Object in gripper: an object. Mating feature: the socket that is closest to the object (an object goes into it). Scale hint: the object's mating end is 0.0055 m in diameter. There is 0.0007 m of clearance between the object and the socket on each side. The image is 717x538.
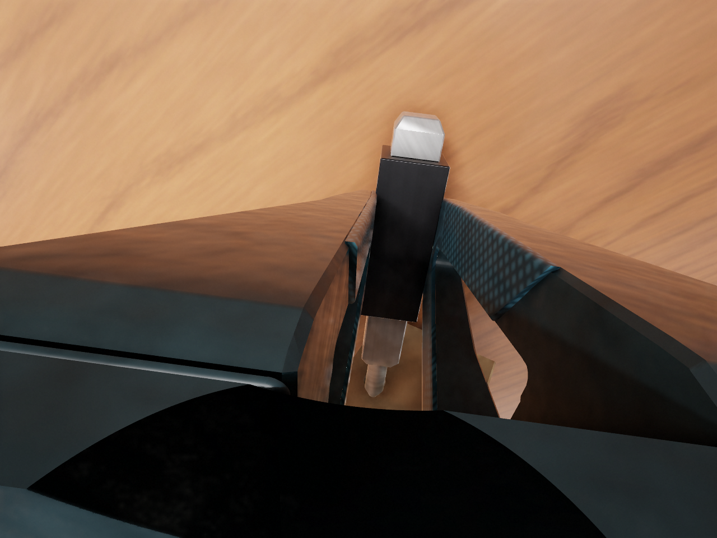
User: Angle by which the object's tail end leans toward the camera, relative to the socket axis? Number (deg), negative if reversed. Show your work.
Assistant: Leading end at (372, 394)
50 mm back along its center line: (399, 240)
If it were straight, that would be at (397, 262)
The difference has a component of 26.1 px away from the camera
At about 2.61 px/mm, that's 26.1 / 2.61 = 10.0 mm
Its tail end leans asin(10.0 / 50) = 12° that way, so its leading end points toward the camera
=> -12

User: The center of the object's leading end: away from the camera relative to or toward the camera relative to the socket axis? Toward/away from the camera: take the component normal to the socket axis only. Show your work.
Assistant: Leading end at (372, 394), socket at (374, 380)
Gap along the axis ≈ 2.1 mm
Pushed straight in, it lands at (371, 398)
Its miss has a component of 18.0 px toward the camera
Scale that way ≈ 2.83 px/mm
Offset = 18.0 / 2.83 = 6.4 mm
=> Toward

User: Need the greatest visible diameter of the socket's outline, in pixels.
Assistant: 22 px

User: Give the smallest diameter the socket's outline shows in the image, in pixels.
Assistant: 18 px

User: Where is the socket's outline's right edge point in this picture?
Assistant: (385, 383)

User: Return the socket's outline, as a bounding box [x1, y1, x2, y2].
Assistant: [363, 371, 385, 390]

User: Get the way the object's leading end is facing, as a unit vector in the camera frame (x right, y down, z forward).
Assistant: [-0.11, 0.88, 0.47]

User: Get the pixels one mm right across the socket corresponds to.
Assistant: 3.2

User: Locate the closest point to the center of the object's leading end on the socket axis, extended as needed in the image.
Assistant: (375, 376)

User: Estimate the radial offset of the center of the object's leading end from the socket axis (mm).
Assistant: 6.4 mm
